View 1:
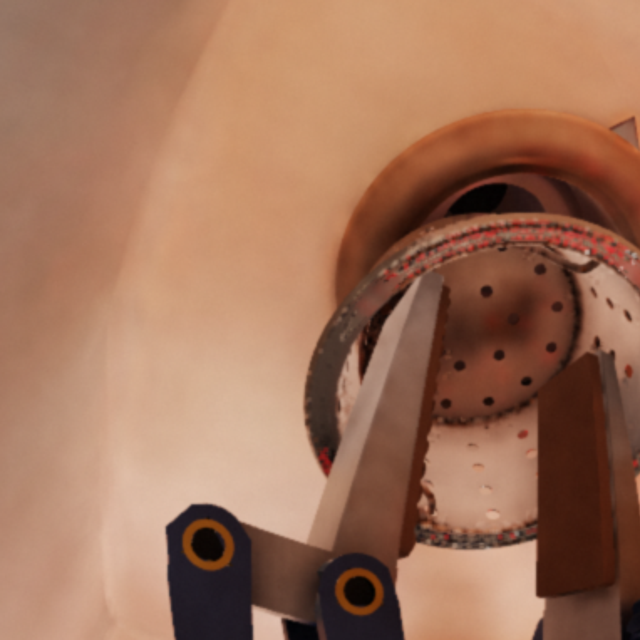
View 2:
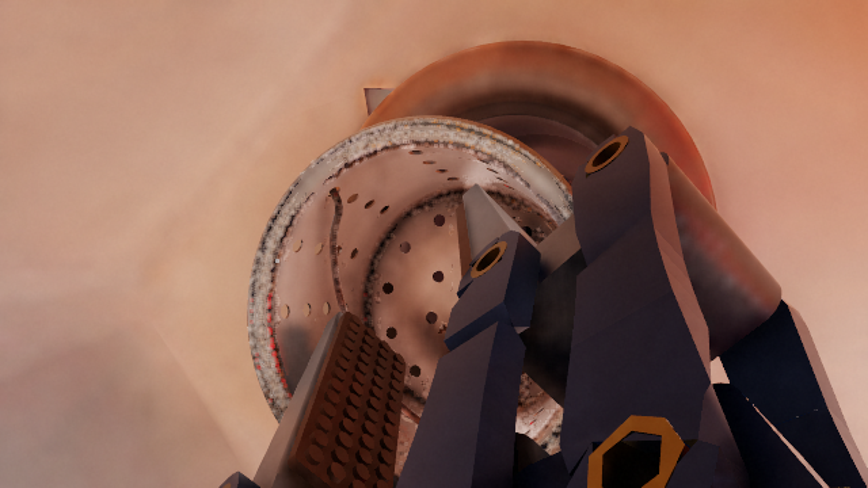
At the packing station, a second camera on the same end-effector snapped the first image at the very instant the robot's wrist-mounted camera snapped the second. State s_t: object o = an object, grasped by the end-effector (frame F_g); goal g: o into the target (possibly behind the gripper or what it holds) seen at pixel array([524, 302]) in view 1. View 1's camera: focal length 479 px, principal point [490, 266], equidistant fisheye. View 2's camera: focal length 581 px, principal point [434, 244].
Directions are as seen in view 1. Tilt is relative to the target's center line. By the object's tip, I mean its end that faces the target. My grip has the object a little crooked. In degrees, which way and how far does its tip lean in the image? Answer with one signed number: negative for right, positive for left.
6.8°
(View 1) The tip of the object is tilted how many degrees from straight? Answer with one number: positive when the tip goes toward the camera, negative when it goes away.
-2.0°
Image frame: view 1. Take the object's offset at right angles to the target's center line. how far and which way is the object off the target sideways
16.4 mm left
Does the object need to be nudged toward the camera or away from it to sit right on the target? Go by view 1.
Away from it
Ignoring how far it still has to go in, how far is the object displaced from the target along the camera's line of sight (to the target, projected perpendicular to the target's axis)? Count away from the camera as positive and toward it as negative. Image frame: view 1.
-5.1 mm
